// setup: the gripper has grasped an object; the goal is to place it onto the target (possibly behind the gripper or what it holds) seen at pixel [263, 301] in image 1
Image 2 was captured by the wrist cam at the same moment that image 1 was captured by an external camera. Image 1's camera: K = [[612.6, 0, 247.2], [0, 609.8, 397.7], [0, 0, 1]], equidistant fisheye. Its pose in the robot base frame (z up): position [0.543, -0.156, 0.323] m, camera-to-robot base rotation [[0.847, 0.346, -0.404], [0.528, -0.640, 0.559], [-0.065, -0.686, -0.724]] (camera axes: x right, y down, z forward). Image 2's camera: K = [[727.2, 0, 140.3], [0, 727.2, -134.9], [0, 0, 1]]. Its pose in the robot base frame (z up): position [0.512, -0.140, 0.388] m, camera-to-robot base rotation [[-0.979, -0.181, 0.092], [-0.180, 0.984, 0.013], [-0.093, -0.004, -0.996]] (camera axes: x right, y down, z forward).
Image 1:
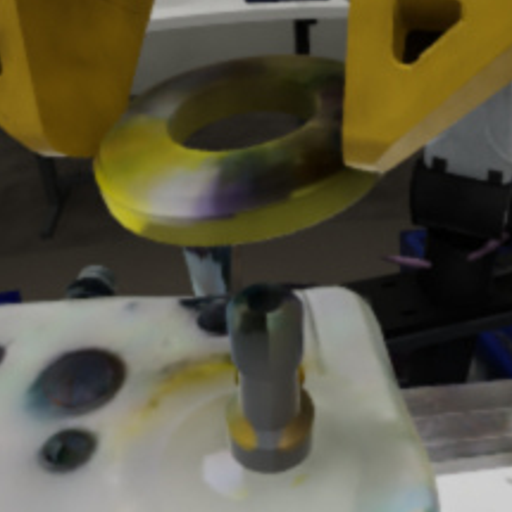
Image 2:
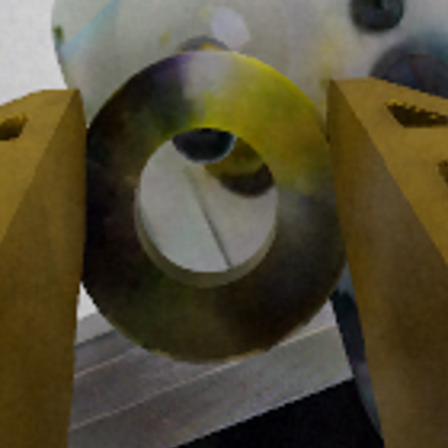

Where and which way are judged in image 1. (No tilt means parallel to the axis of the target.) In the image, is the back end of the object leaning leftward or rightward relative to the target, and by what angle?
Leftward, 4°

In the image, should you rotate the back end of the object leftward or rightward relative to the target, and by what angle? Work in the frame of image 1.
Rightward, 4°

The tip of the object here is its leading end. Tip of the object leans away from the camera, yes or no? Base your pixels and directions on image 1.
Yes

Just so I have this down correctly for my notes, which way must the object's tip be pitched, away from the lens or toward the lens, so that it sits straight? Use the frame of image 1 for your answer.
Toward
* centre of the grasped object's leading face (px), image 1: (250, 149)
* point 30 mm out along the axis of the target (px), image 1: (250, 99)
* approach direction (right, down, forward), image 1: [0.07, 0.69, 0.72]
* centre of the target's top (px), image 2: (203, 130)
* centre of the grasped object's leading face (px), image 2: (203, 194)
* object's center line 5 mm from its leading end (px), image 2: (203, 204)
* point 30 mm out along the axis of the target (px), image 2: (201, 219)
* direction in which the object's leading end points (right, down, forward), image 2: [0.09, 0.19, 0.98]
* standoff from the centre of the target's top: 24 mm
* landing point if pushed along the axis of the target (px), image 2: (204, 129)
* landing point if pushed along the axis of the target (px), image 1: (261, 301)
